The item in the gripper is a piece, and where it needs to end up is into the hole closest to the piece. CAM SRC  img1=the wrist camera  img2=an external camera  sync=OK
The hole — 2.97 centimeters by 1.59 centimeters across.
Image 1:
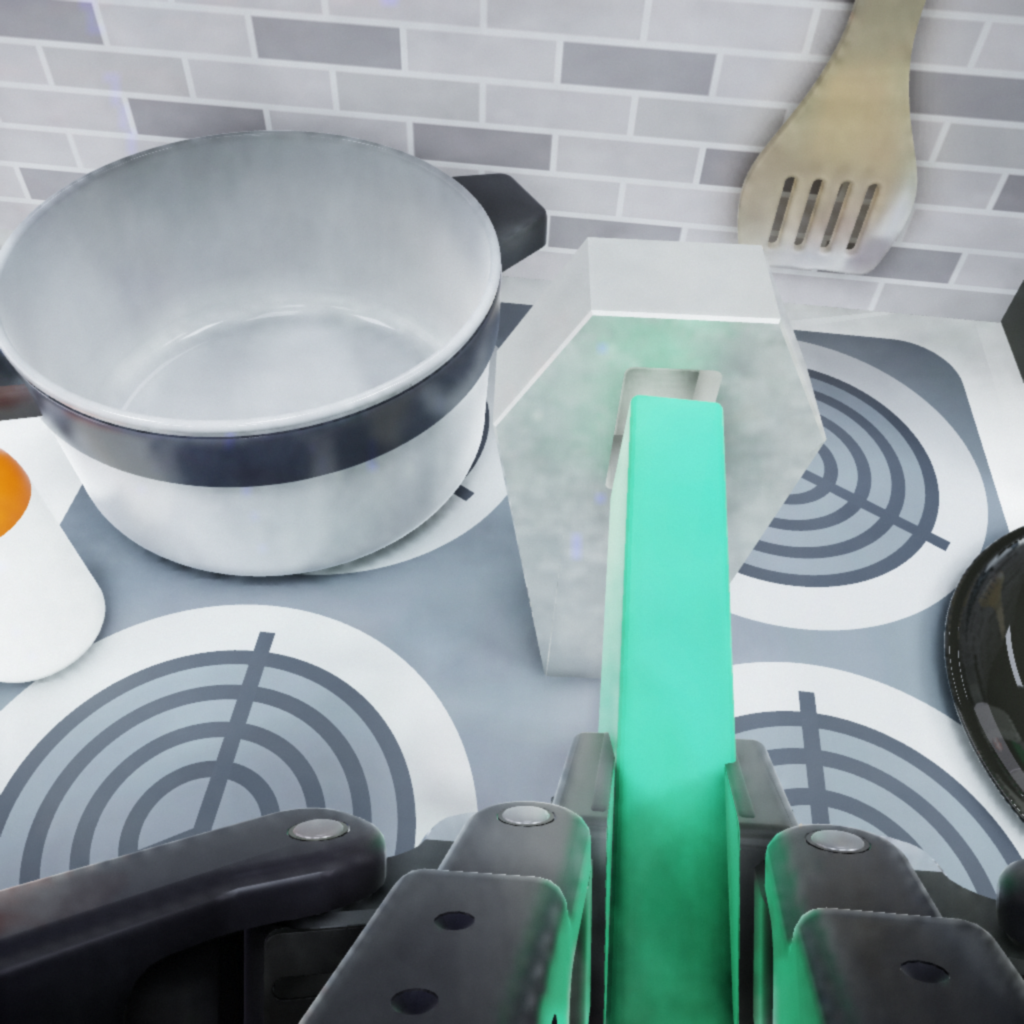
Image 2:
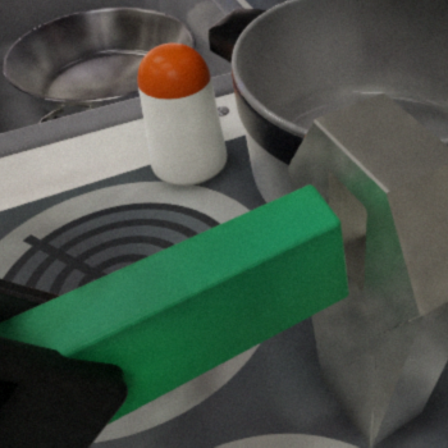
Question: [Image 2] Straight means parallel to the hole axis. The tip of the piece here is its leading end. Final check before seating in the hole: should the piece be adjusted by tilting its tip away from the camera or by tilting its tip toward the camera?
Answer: It should be adjusted by tilting its tip 7° away from the camera.
